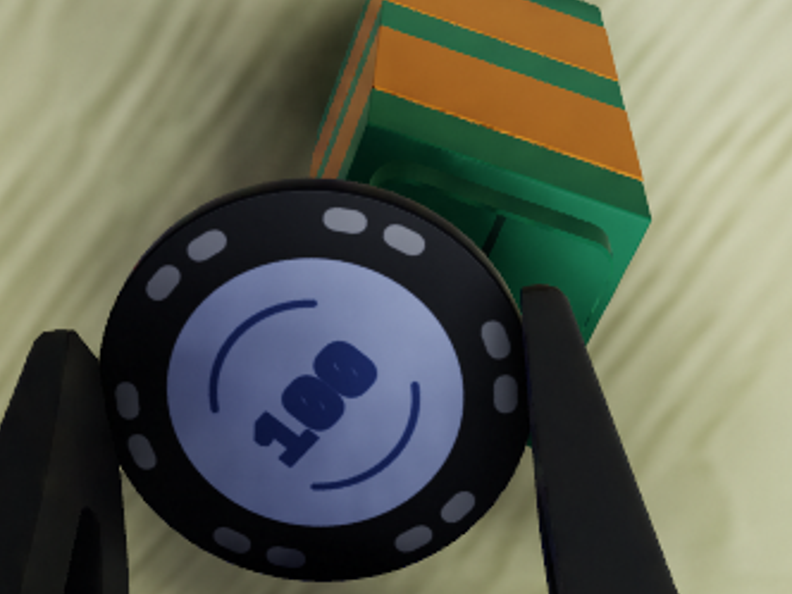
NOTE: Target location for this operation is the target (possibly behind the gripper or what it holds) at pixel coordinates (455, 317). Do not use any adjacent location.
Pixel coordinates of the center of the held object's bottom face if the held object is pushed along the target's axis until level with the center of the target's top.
(331, 270)
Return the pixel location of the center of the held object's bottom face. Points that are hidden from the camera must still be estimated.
(315, 381)
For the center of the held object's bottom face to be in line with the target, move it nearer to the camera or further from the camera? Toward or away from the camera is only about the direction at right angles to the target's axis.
Further
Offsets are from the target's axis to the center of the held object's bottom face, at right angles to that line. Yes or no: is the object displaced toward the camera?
Yes
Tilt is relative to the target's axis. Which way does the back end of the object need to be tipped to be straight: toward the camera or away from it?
The back end needs to be tipped away from the camera.
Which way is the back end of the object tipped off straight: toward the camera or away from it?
The back end is tipped toward the camera.
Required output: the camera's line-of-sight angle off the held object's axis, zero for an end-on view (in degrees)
26 degrees
